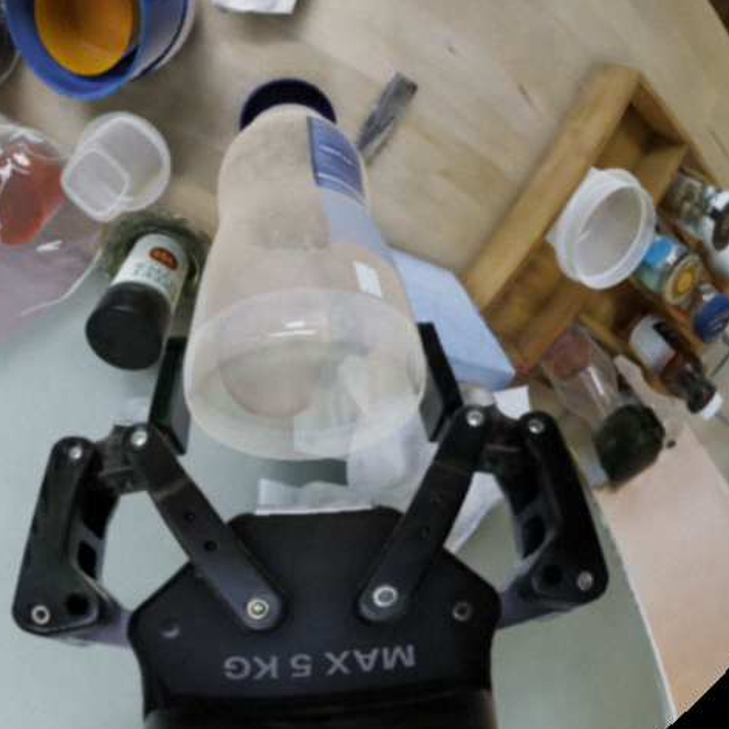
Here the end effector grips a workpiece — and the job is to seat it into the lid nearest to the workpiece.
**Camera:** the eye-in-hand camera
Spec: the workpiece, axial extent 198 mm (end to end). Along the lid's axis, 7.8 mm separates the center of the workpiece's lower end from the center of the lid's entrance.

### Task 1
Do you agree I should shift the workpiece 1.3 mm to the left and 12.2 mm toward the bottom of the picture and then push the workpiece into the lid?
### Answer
Not yet. That move goes the wrong way. Swing the workpiece's rear end 12° toward the top of the picture, pivoting on its leading end. Shift the workpiece 1.3 mm to the left and 12.2 mm toward the top of the picture. Then slide it straight in.
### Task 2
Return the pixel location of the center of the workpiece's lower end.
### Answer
(289, 146)
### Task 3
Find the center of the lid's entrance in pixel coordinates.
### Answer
(287, 126)
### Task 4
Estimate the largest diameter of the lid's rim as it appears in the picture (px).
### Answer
91
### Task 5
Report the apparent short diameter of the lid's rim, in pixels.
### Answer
88
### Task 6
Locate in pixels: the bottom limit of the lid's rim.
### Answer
(286, 170)
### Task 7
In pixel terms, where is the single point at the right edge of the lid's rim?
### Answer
(333, 127)
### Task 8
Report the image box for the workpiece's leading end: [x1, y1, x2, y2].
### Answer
[244, 103, 334, 185]
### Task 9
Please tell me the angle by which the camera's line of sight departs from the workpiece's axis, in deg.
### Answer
25
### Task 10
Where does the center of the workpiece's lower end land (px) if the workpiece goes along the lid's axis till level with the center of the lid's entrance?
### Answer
(289, 143)
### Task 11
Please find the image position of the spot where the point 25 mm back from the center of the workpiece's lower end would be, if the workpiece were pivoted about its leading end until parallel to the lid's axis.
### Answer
(290, 155)
